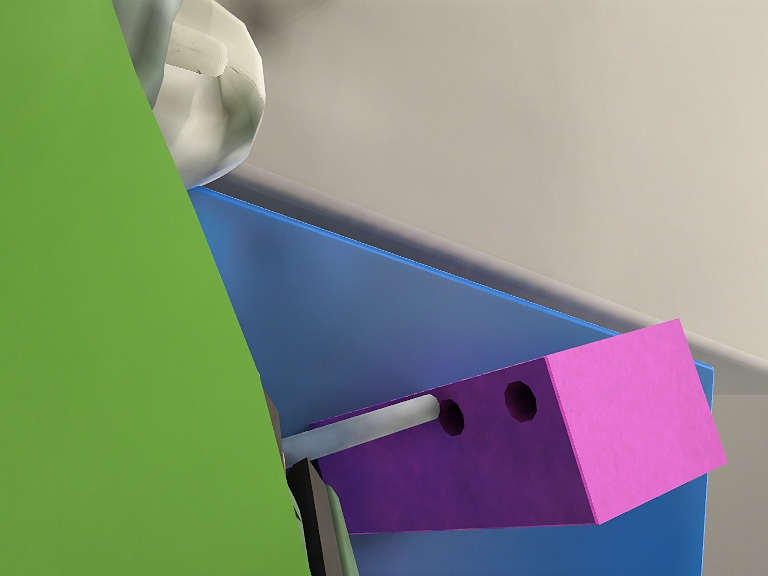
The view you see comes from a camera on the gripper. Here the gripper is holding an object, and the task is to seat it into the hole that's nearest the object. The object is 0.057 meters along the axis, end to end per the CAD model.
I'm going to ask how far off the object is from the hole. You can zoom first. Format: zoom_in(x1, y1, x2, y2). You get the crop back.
zoom_in(310, 330, 480, 500)
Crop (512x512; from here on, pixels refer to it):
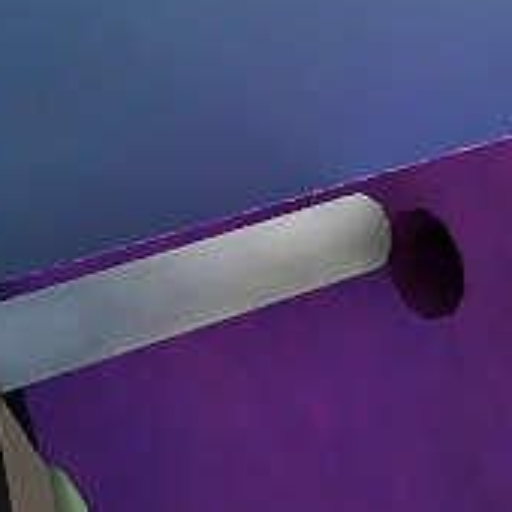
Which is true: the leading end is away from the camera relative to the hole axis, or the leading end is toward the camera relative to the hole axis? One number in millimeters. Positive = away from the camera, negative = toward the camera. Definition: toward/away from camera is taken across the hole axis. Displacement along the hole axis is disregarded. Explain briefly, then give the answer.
Leading end at (372, 228), hole at (424, 264)
Gap along the axis ≈ 1.2 mm
Pushed straight in, it lands at (385, 225)
Its miss has a component of 25.6 px away from the camera
Scale that way ≈ 8.06 px/mm
Offset = 25.6 / 8.06 = 3.2 mm
So: 3.2
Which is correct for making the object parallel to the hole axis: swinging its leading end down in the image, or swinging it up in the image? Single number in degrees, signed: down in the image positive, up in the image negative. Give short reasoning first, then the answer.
Leading end at (372, 228)
30 mm back along its center line: (29, 336)
If it were straight, that would be at (33, 330)
The difference has a component of 4.2 px down in the image
At about 14.85 px/mm, that's 4.2 / 14.85 = 0.3 mm
Its back end leans asin(0.3 / 30) = 1° that way, so its leading end points up in the image
So: 1
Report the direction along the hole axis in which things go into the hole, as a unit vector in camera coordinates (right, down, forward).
[0.81, -0.15, 0.57]
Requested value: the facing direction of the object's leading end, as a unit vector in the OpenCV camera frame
[0.82, -0.16, 0.56]
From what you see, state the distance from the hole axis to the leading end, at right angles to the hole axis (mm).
4.8 mm
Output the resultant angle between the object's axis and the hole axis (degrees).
2 degrees
